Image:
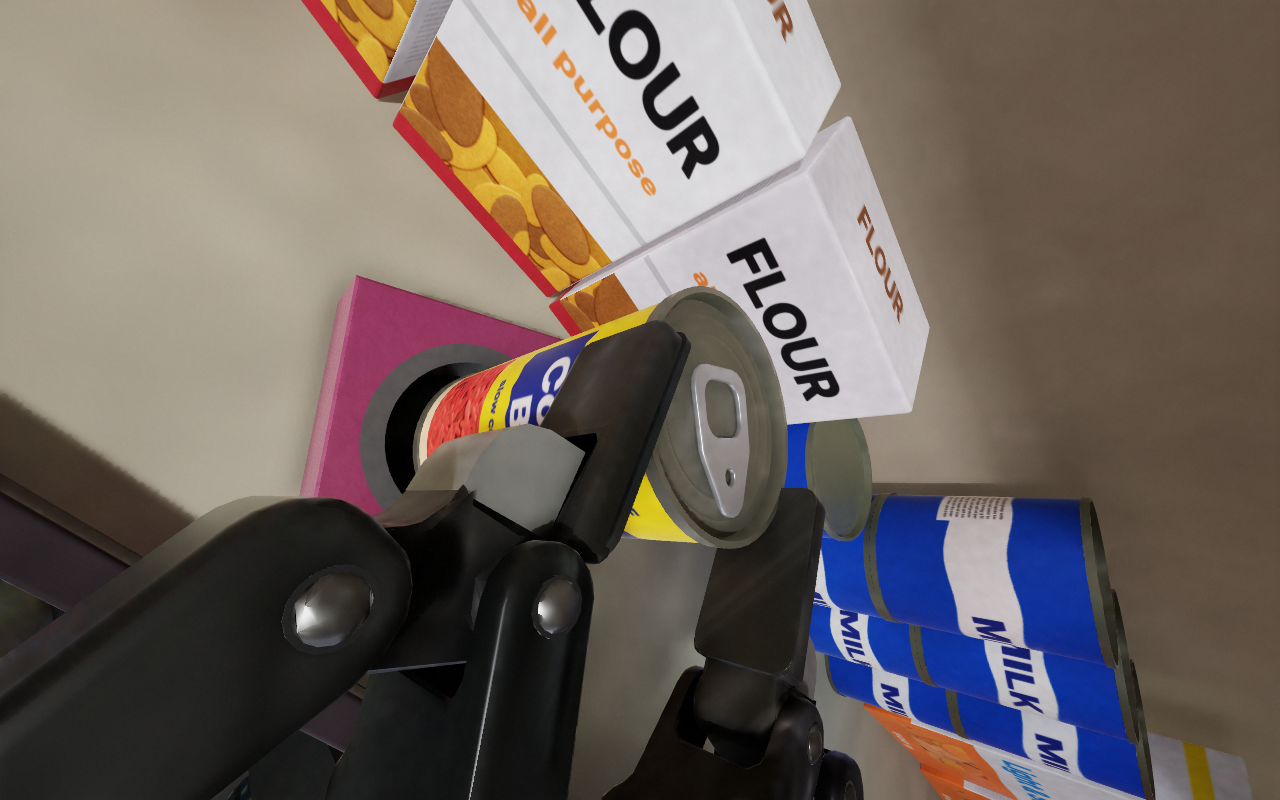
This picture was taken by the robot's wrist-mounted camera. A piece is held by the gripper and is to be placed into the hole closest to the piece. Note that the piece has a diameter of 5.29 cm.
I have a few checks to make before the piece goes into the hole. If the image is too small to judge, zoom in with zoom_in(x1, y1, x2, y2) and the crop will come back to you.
zoom_in(260, 200, 790, 730)
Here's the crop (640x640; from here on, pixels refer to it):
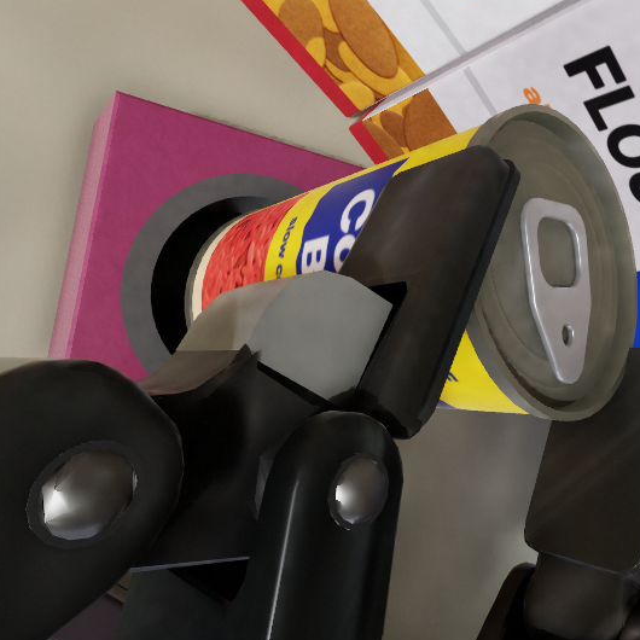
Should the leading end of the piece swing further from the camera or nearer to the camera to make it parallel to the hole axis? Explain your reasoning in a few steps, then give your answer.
If it were straight, the piece would be seen about 25° from end-on
It's seen about 30° from end-on
Its rear end leans 30 - 25 = 5° further from the camera, so its leading end points nearer to the camera
Answer: further
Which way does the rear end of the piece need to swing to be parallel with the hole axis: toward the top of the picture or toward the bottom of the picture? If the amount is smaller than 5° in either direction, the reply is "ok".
ok
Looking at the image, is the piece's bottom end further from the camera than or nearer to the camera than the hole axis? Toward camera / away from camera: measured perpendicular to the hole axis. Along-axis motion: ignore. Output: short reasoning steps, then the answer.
Leading end at (282, 301), hole at (258, 291)
Gap along the axis ≈ 3.6 mm
Pushed straight in, it lands at (277, 302)
Its miss has a component of 17.5 px further from the camera
Scale that way ≈ 3.44 px/mm
Offset = 17.5 / 3.44 = 5.1 mm
Answer: further
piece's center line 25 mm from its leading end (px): (335, 293)
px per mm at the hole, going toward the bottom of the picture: 3.6
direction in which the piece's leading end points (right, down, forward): [-0.74, 0.15, 0.66]
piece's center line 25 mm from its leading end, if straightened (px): (327, 296)
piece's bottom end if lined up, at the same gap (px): (263, 290)
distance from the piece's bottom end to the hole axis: 6.3 mm
